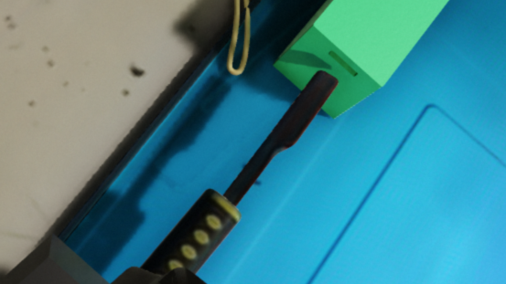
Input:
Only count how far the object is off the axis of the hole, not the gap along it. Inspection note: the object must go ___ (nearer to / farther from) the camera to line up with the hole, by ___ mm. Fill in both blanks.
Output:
Nearer to, 2.1 mm
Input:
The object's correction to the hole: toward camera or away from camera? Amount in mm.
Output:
Toward camera, 2.1 mm.
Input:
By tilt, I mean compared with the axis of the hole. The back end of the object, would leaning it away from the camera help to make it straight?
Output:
No
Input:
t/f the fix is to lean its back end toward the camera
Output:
true
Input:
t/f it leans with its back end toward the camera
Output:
false
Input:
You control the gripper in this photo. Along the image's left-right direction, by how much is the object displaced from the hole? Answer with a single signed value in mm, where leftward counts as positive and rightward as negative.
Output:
+0.7 mm
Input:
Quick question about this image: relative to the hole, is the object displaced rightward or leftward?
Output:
It's displaced leftward.
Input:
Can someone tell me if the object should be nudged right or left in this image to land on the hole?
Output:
It should be nudged right.
